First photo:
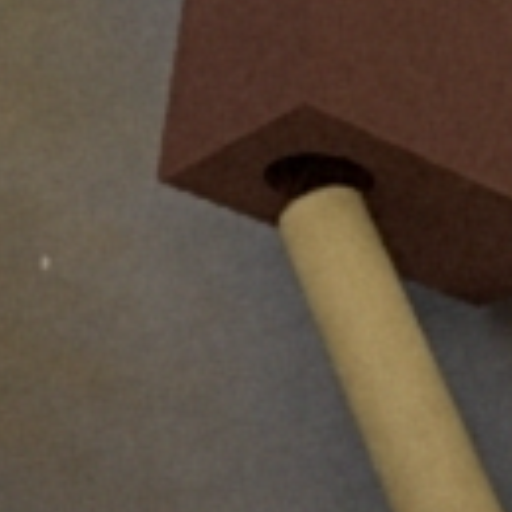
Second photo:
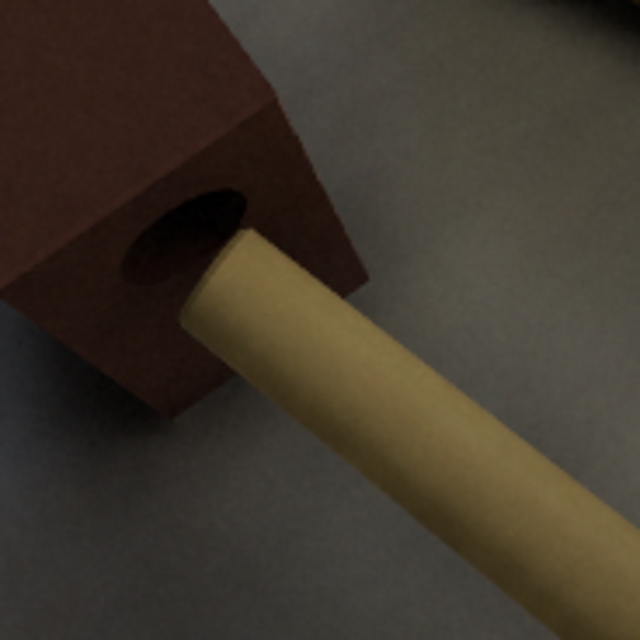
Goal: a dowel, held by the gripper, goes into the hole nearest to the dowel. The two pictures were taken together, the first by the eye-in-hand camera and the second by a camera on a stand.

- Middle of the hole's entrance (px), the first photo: [318, 179]
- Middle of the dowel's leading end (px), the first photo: [318, 209]
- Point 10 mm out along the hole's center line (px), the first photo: [311, 267]
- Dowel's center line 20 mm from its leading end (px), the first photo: [390, 377]
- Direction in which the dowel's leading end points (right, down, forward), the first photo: [-0.38, -0.77, 0.52]
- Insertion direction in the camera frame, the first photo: [0.04, -0.86, 0.51]
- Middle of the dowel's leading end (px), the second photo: [211, 272]
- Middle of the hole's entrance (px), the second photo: [184, 237]
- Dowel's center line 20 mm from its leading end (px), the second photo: [432, 449]
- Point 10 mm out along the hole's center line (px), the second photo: [252, 346]
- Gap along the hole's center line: 3.6 mm
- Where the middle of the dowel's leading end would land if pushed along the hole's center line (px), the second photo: [187, 235]
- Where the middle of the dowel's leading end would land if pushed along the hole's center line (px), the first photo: [320, 178]
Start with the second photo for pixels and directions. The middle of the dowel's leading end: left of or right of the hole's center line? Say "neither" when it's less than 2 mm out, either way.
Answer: neither
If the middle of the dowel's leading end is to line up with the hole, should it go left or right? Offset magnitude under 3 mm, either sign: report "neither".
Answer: neither
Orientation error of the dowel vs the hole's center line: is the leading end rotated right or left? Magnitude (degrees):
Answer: 20° left
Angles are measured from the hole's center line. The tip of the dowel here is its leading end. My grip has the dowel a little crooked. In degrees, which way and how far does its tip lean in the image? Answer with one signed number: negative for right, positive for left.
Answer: 20°
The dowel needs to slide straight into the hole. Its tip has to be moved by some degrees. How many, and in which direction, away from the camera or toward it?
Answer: 16 degrees, away from the camera.
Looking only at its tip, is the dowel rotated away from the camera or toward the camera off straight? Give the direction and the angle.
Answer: Toward the camera, 16°
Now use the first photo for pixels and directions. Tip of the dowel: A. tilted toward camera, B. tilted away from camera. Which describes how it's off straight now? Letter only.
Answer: B
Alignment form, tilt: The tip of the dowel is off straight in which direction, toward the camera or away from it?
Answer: The tip is off straight by 6° away from the camera.
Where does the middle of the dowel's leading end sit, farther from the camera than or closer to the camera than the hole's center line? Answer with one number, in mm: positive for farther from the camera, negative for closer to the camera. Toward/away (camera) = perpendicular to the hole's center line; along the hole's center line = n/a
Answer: -0.3
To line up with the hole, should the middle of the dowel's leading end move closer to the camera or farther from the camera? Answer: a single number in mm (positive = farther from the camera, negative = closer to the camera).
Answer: +0.3
